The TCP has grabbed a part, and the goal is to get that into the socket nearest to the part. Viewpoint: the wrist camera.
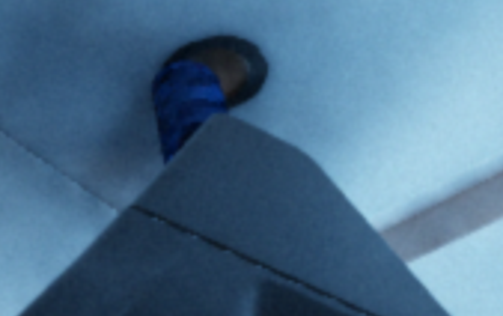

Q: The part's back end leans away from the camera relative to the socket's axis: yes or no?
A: no

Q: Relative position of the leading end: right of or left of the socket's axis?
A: left

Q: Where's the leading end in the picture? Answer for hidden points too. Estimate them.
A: x=185, y=87

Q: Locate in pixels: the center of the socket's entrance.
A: x=212, y=77

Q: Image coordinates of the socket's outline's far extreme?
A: x=217, y=102

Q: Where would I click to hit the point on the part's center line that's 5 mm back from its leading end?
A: x=191, y=114

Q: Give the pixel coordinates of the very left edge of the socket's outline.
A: x=175, y=85

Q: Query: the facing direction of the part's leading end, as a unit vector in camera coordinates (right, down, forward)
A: [-0.07, -0.65, 0.75]

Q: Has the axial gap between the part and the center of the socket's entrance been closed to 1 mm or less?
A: yes

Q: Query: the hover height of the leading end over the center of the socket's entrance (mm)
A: 0.8 mm

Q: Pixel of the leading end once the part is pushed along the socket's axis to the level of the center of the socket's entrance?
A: x=184, y=82
